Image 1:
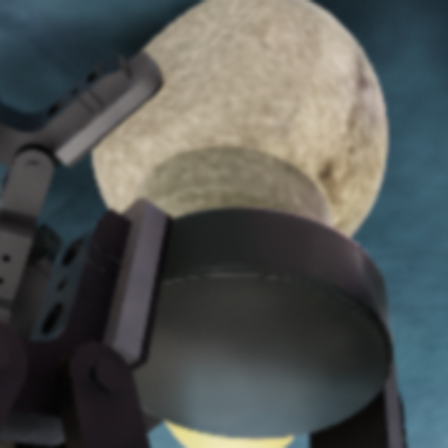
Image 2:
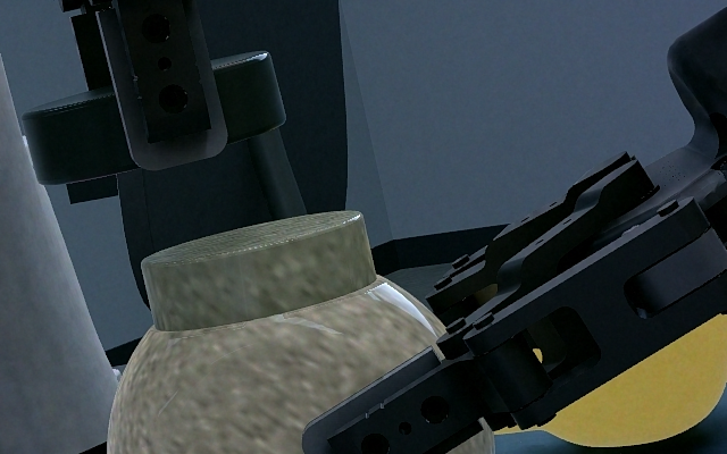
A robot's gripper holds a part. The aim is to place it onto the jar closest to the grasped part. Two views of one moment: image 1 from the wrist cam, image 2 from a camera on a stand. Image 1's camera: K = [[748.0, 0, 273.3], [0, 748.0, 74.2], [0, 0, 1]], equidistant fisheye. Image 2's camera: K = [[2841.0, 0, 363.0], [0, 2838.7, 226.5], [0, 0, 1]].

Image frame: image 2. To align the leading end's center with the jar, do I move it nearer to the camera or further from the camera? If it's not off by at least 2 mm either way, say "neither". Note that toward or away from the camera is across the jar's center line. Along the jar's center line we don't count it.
further

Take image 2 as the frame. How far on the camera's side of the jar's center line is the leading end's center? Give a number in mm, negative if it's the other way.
+7

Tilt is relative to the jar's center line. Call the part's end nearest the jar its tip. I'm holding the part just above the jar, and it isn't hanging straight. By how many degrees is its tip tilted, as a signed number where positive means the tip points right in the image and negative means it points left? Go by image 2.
2°

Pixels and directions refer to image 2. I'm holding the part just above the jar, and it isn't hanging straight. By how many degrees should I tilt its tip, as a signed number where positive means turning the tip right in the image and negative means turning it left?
-2°

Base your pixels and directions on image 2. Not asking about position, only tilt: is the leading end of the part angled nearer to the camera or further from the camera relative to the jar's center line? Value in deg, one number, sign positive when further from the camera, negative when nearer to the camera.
0

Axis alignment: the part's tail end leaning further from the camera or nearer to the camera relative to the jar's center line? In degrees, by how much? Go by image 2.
0°
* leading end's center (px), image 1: (249, 304)
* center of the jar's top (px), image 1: (225, 267)
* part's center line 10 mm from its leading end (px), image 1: (246, 340)
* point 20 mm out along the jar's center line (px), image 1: (217, 328)
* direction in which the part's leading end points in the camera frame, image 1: [0.03, -0.53, 0.85]
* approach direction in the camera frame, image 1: [0.05, -0.55, 0.83]
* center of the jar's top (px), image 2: (251, 236)
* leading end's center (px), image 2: (163, 153)
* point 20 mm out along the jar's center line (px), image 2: (232, 155)
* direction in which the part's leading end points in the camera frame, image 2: [0.24, 0.96, 0.11]
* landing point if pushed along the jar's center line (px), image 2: (186, 253)
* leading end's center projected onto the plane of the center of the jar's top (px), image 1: (255, 227)

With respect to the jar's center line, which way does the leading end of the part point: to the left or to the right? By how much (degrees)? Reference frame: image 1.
left, 1°

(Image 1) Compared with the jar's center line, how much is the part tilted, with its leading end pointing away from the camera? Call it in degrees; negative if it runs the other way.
+1
